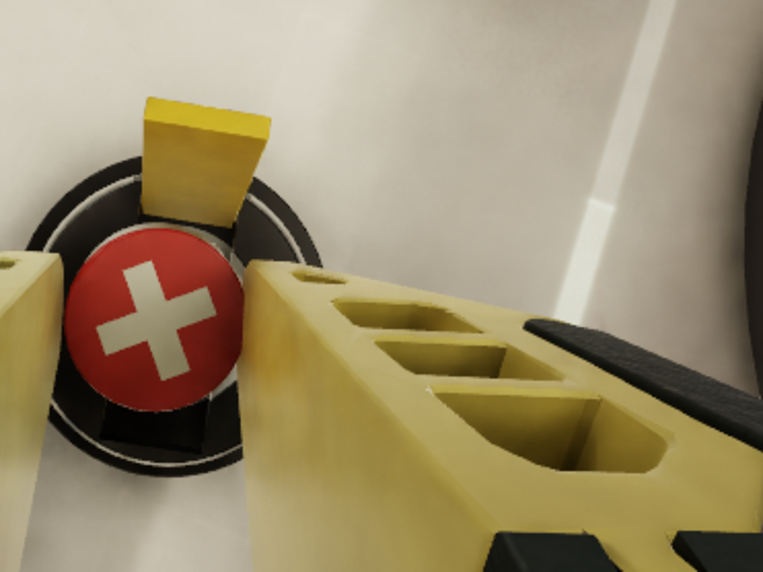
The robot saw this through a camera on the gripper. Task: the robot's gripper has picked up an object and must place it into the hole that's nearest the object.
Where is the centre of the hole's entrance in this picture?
[170, 329]

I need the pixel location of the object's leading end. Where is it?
[156, 306]

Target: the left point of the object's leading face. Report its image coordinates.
[71, 307]

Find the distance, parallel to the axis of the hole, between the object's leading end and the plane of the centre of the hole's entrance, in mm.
Hard to tell from nearly end-on: about 9 to 21 mm. A side view would help.

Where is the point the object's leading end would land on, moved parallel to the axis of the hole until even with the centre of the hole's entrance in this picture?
[158, 300]

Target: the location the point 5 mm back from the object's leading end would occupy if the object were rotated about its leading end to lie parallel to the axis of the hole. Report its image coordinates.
[155, 309]

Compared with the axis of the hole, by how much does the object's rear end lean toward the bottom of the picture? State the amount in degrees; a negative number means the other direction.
8

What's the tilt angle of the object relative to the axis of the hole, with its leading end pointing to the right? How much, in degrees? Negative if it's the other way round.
-2

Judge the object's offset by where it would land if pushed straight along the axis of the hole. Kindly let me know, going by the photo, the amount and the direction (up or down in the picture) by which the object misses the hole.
Up, 4 mm

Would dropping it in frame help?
Yes
